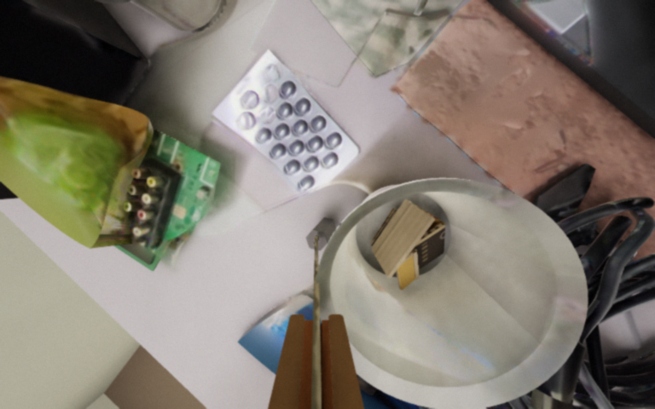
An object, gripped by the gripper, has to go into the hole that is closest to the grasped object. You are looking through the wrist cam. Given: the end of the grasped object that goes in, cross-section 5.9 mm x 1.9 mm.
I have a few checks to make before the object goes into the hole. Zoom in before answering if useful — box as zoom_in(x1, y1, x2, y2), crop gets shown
zoom_in(280, 180, 380, 280)
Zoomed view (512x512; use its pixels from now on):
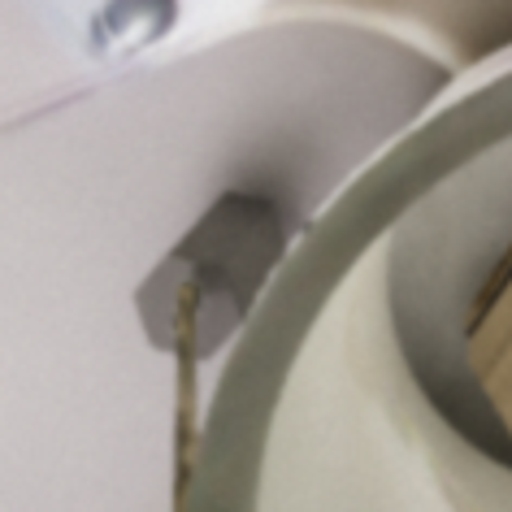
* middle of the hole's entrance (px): (187, 308)
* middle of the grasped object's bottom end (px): (185, 290)
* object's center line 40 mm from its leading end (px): (185, 462)
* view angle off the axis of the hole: 23°
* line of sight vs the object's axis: 23°
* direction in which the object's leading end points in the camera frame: [-0.05, -0.24, 0.97]
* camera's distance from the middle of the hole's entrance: 14.2 cm
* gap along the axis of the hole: 2 mm
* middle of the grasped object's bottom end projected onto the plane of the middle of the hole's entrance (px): (188, 286)
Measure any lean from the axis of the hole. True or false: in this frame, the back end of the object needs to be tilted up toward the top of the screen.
True
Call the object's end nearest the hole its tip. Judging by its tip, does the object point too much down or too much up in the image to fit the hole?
up
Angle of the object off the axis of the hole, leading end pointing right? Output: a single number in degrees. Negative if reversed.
-13
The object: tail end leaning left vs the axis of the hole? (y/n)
no
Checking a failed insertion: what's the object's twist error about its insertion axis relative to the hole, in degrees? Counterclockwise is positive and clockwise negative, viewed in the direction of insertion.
9°
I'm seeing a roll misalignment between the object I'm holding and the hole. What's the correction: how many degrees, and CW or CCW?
9° CW
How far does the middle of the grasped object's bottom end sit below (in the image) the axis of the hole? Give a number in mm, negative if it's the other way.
-3
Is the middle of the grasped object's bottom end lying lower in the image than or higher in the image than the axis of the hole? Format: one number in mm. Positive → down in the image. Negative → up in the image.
-3
